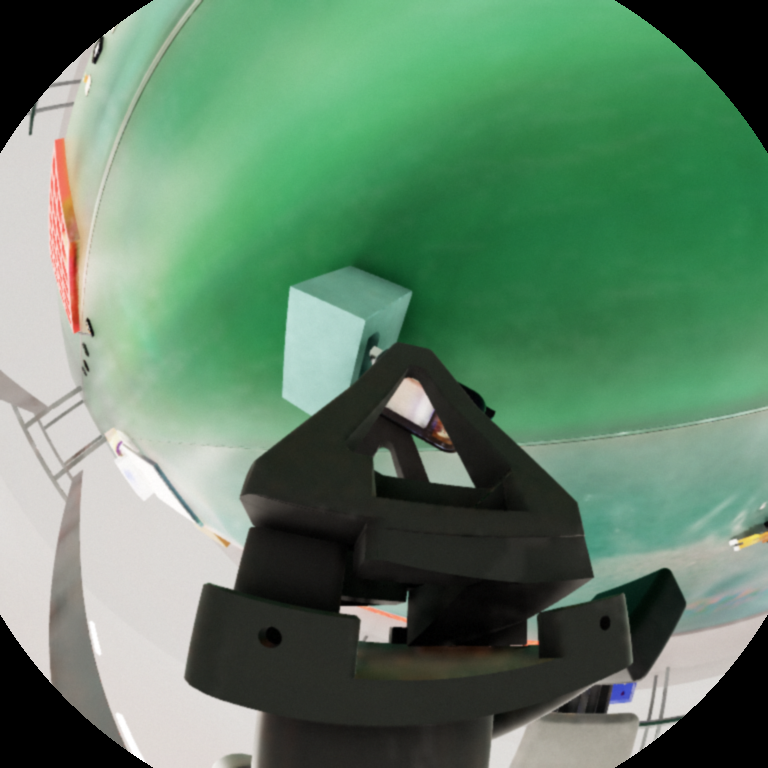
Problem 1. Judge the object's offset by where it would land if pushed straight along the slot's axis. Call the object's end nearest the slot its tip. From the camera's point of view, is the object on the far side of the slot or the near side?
The near side
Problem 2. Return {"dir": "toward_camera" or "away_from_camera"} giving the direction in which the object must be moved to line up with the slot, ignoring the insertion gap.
{"dir": "away_from_camera"}
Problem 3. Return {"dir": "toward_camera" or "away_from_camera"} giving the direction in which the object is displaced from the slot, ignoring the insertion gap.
{"dir": "toward_camera"}
